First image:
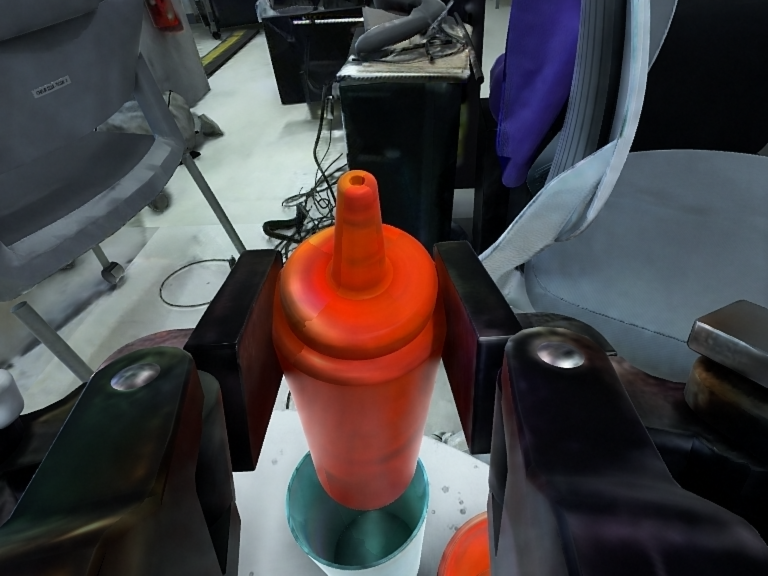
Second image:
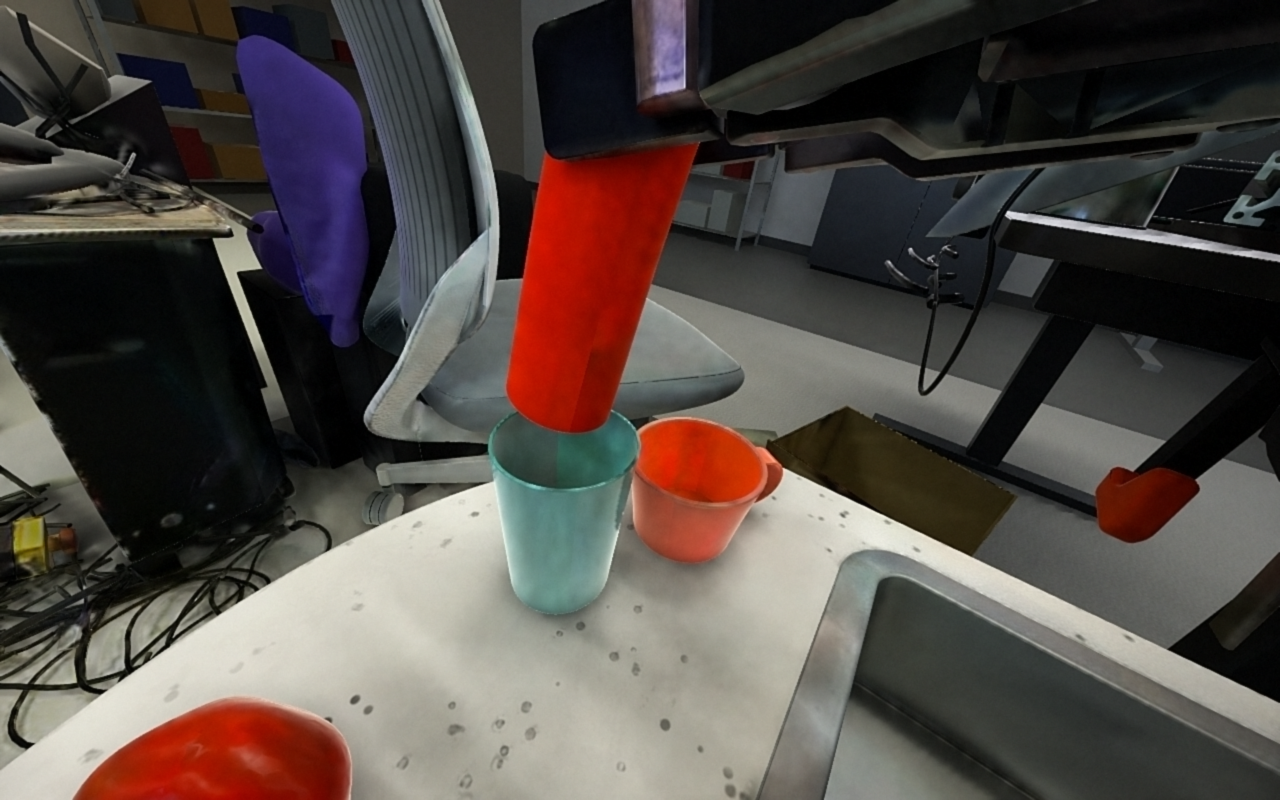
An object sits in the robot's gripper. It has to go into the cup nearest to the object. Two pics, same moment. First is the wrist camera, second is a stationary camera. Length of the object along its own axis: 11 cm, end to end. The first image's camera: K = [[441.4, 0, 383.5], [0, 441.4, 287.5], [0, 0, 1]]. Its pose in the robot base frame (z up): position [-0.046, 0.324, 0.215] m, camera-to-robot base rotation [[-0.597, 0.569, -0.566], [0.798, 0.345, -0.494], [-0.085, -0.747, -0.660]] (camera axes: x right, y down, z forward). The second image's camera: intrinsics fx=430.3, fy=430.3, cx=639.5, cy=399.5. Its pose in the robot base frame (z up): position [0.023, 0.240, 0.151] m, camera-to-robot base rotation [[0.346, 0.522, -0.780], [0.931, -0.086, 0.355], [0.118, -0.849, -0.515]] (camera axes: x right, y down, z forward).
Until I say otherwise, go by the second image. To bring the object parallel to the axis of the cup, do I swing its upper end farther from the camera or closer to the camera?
farther
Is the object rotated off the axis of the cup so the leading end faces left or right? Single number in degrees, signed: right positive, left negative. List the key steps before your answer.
Leading end at (558, 399)
50 mm back along its center line: (610, 251)
If it were straight, that would be at (562, 238)
The difference has a component of 48.0 px right
At about 3.83 px/mm, that's 48.0 / 3.83 = 12.5 mm
Its upper end leans asin(12.5 / 50) = 14° that way, so its leading end points left
Final answer: -14
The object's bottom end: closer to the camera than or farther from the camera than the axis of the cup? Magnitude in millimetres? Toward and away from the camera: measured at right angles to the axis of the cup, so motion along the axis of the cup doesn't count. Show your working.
The second image: leading end at (558, 399), cup at (567, 439)
The first image: leading end at (366, 454), cup at (357, 490)
Let g be the gap along the axis, d the offset away from the second image's camera, and s the offset to the right in the second image
s ≈ -3.1 mm
In the second image it looks 12.5 mm out along the axis: 0.8 g + 0.6 d + 0.01 s = 12.5
In the first image it looks 5.9 mm across the axis (right is positive): 0.92 d + 0.38 s = 5.9
Solving: g = 9.9 mm, d = 7.7 mm
Final answer: farther, 7.7 mm
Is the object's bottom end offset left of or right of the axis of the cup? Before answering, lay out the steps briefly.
Leading end at (558, 399), cup at (567, 439)
Gap along the axis ≈ 9.9 mm
Pushed straight in, it lands at (558, 425)
Its miss has a component of 9.5 px left
Scale that way ≈ 3.1 px/mm
Offset = 9.5 / 3.1 = 3.1 mm
Final answer: left
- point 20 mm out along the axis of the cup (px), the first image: (349, 461)
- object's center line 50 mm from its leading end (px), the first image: (368, 398)
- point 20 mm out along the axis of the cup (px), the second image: (569, 385)
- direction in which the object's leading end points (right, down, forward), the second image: [-0.37, 0.79, 0.50]
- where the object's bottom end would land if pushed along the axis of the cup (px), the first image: (369, 469)
